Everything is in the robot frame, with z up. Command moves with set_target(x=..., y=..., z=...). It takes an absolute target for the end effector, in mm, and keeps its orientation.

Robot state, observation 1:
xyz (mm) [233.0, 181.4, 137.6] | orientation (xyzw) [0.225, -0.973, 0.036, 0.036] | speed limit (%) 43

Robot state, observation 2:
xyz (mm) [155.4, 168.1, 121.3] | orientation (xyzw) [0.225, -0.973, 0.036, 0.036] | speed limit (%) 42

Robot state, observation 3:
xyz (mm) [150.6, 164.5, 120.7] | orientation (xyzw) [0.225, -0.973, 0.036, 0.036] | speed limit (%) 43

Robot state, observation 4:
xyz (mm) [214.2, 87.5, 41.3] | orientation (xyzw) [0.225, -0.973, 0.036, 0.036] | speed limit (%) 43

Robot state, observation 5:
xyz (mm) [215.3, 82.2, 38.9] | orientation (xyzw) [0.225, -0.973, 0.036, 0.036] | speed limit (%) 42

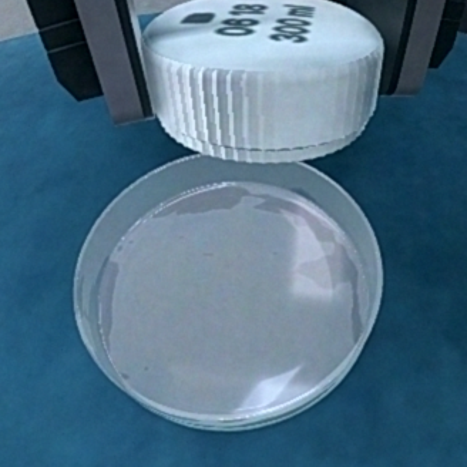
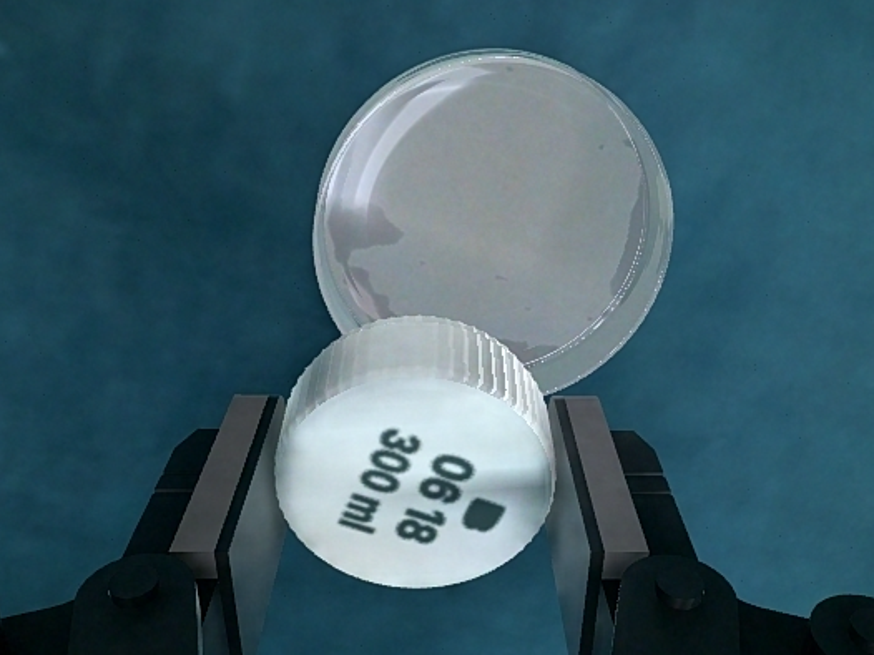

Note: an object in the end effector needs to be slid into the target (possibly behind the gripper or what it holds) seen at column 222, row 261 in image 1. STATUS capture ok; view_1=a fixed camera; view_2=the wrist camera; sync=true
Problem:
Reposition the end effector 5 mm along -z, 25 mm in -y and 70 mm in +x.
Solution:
set_target(x=285.3, y=57.2, z=33.9)

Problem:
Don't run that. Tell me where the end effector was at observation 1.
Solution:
[233.0, 181.4, 137.6]

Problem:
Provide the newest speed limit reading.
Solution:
42%
